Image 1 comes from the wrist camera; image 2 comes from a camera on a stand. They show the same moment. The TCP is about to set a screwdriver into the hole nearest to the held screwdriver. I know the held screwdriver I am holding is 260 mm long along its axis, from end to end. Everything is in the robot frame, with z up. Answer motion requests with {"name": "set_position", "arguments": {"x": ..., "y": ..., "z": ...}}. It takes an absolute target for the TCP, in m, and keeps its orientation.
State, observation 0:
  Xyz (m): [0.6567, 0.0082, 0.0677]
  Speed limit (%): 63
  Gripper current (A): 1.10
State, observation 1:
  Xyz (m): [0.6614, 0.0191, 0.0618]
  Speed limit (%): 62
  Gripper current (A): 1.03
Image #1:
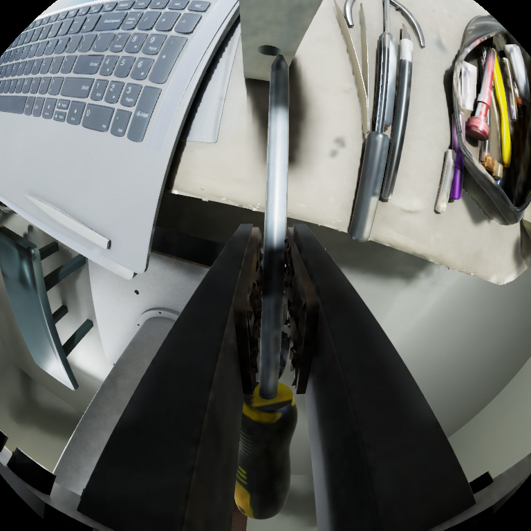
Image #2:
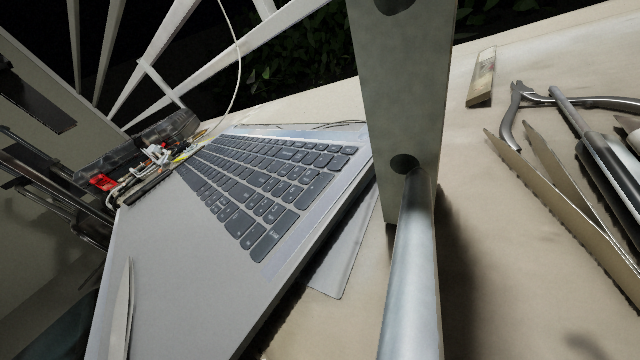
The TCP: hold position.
{"name": "set_position", "arguments": {"x": 0.6614, "y": 0.0191, "z": 0.0618}}
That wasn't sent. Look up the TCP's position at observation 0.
[0.6567, 0.0082, 0.0677]
